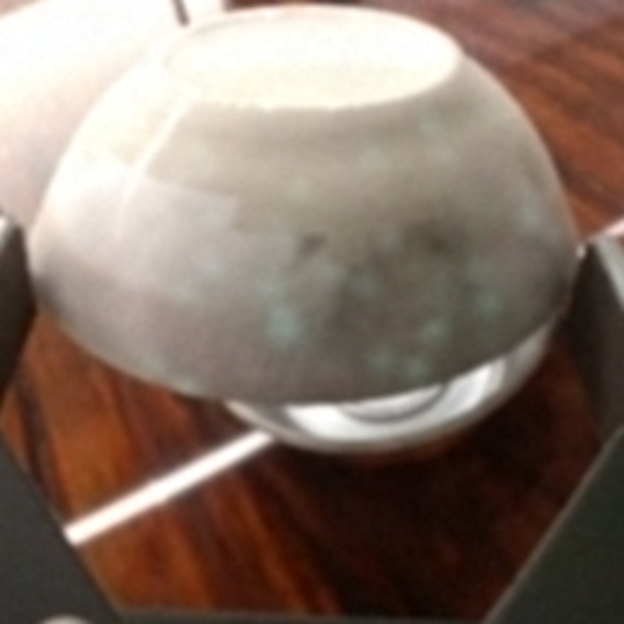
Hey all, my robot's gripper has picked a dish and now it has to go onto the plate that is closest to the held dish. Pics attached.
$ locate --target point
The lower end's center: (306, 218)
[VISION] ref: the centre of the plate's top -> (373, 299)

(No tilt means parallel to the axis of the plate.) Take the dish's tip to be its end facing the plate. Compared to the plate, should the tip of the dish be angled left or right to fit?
Right.
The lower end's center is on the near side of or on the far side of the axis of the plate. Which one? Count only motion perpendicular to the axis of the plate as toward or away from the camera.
near side
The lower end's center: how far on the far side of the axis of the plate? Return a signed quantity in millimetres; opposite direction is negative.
-6.0
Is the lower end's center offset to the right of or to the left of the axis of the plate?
left
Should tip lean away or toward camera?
away
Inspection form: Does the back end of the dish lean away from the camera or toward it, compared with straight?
The back end leans 6.5° away from the camera.
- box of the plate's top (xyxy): [196, 187, 557, 449]
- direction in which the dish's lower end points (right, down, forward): [0.01, 0.85, 0.52]
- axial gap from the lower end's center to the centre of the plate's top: 29.3 mm
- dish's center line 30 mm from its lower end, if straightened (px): (270, 74)
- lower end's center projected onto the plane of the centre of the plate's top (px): (334, 329)
